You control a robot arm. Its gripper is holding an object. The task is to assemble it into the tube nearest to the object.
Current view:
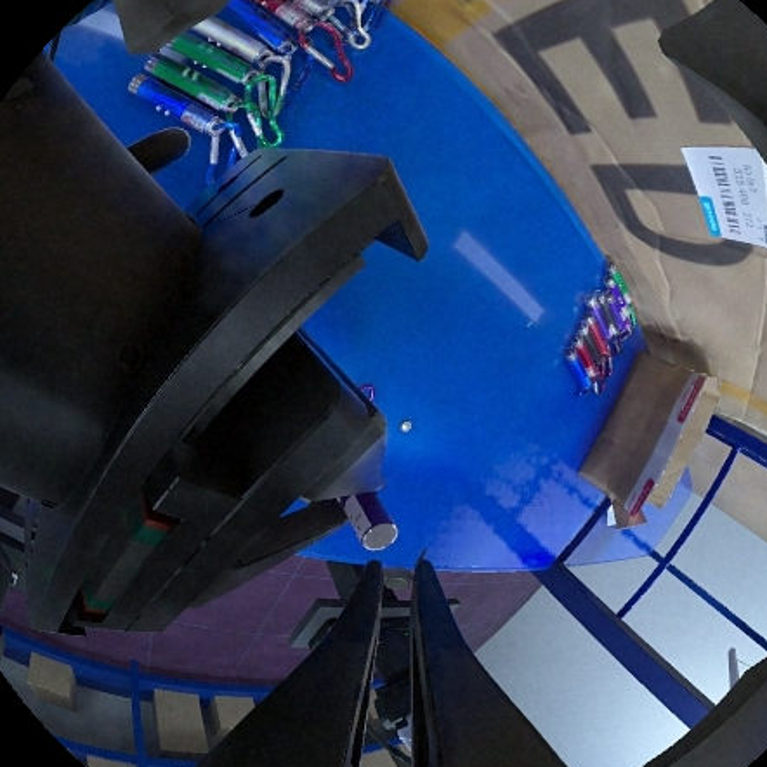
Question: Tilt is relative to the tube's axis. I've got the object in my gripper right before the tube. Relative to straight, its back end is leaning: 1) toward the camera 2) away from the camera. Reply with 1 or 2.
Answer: 1
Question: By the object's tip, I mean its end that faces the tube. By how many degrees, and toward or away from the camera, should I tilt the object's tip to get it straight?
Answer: 9 degrees, toward the camera.
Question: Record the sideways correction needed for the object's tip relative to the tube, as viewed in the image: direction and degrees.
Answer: Left, 26°
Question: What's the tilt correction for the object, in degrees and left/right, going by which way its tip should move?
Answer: 26° left
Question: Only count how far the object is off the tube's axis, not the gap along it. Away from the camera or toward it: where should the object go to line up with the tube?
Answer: Toward it
